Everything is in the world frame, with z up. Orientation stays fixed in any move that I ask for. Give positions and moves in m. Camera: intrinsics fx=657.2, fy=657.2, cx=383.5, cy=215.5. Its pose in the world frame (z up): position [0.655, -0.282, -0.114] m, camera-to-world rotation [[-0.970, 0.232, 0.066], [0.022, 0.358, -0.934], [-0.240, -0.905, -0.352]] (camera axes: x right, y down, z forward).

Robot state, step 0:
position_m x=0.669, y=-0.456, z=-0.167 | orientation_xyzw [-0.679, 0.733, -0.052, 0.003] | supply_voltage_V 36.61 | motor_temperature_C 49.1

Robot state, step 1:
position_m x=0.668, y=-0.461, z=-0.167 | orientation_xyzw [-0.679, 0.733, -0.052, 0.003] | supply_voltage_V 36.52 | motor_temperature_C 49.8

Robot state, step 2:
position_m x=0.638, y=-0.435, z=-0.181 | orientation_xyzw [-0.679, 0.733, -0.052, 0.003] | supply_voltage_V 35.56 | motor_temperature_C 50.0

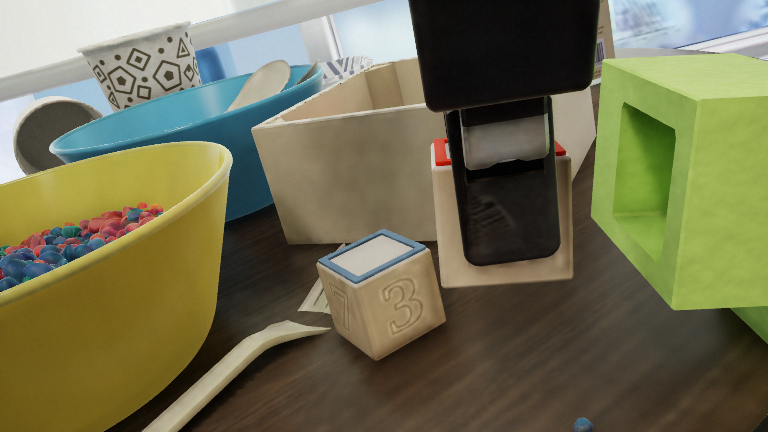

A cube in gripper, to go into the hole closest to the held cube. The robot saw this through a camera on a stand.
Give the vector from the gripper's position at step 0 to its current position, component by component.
x=-0.031, y=0.021, z=-0.014
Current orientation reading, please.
[-0.679, 0.733, -0.052, 0.003]
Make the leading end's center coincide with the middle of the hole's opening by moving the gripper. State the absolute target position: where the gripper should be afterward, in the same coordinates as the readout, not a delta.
x=0.619, y=-0.434, z=-0.180
